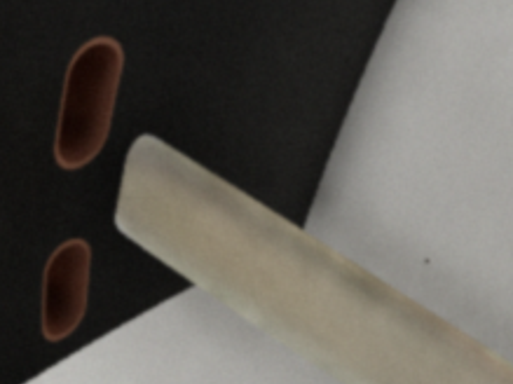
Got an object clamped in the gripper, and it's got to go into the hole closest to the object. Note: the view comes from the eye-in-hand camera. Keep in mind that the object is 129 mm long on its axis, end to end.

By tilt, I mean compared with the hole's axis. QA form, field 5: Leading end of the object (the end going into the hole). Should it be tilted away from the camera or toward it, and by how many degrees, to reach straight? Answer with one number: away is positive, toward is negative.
3°
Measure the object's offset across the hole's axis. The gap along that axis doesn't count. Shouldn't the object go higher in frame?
Yes
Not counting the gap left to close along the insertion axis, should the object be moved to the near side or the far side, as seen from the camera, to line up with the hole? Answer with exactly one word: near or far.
near
